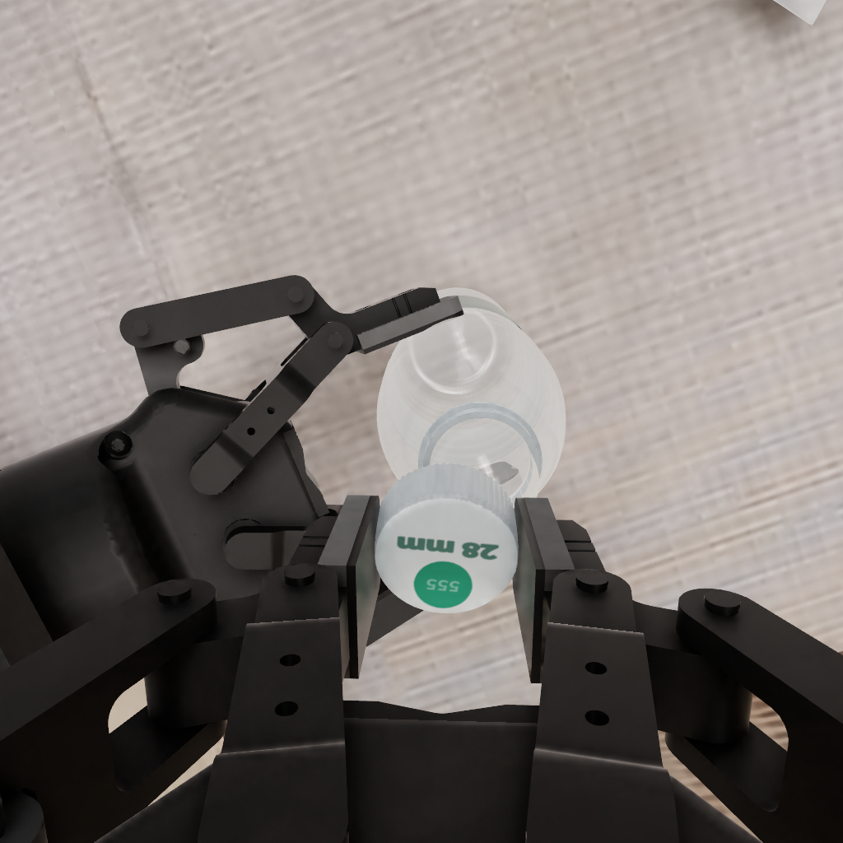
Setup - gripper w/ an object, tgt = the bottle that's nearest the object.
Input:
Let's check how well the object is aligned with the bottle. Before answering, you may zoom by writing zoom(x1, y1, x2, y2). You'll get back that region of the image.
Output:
zoom(300, 330, 590, 620)
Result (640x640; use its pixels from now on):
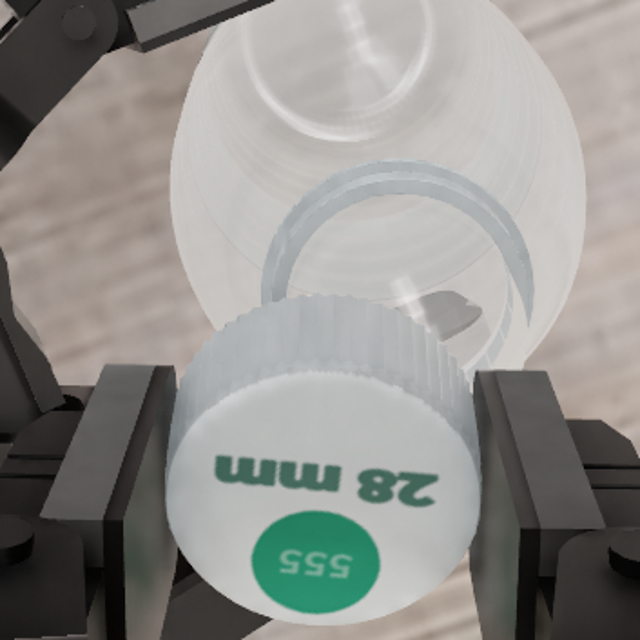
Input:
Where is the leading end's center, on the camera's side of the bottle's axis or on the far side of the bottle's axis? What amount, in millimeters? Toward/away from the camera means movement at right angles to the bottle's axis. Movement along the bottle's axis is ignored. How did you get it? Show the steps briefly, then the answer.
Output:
Leading end at [323, 425], bottle at [406, 339]
Gap along the axis ≈ 10.9 mm
Pushed straight on, it lands at [322, 387]
Its miss has a component of 37.5 px away from the camera
Scale that way ≈ 8.81 px/mm
Offset = 37.5 / 8.81 = 4.3 mm
=> Far side, 4.3 mm
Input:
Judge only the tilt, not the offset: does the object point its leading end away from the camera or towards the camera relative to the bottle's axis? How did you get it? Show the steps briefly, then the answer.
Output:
If it were straight, the object would be seen about 22° from end-on
It's seen about 34° from end-on
Its tail end leans 34 - 22 = 12° away from the camera, so its leading end points towards the camera
=> Towards
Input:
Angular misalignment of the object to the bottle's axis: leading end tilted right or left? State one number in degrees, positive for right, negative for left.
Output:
+3
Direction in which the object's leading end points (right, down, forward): [0.04, -0.43, 0.90]
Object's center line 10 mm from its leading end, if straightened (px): [325, 464]
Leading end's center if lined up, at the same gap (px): [414, 374]
